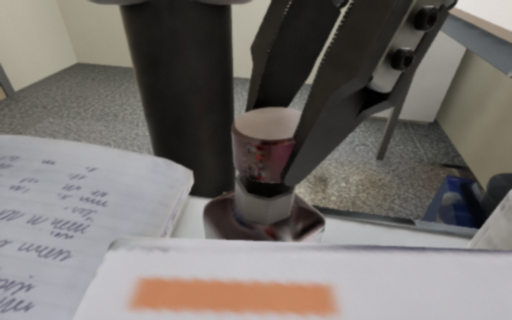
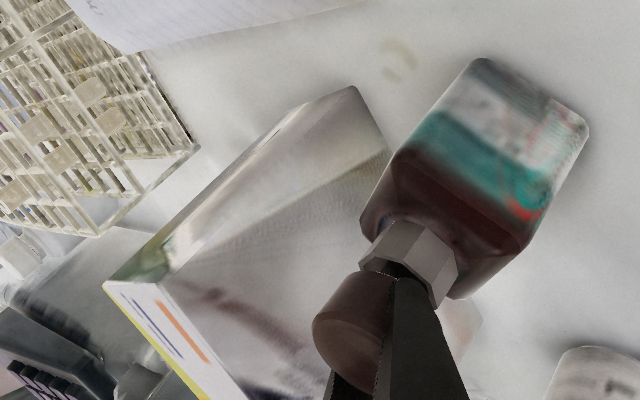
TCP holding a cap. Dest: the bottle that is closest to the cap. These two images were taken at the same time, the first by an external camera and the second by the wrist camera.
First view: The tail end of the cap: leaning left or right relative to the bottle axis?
left

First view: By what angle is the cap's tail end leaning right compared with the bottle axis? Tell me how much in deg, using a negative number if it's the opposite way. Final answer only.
-4

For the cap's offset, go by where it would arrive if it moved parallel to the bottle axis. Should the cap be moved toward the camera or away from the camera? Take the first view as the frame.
toward the camera

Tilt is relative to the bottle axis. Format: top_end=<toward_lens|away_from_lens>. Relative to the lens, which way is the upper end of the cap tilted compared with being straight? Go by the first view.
top_end=away_from_lens

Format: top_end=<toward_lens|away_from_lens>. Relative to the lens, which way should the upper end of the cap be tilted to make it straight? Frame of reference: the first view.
top_end=toward_lens

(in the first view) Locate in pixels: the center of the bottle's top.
(266, 178)

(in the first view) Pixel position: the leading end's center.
(272, 160)

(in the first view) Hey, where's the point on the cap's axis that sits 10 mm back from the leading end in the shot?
(272, 135)

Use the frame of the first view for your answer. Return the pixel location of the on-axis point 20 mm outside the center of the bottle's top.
(269, 131)

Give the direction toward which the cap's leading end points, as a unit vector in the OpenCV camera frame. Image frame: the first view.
[0.03, 0.85, 0.53]

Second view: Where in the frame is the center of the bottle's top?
(396, 285)

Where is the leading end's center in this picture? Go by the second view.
(390, 312)

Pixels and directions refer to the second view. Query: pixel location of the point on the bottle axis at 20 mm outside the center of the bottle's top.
(353, 347)

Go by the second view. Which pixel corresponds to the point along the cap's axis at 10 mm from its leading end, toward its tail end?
(370, 343)

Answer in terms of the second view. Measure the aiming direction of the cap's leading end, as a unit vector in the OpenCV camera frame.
[0.54, -0.58, 0.62]

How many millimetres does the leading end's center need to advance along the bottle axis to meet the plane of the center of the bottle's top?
7.1 mm

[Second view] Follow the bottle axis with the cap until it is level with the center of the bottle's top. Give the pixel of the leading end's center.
(405, 291)

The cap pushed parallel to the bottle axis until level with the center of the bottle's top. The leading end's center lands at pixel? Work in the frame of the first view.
(271, 176)

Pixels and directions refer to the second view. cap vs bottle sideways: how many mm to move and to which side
2.5 mm, left

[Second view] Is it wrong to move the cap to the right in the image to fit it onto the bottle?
Yes
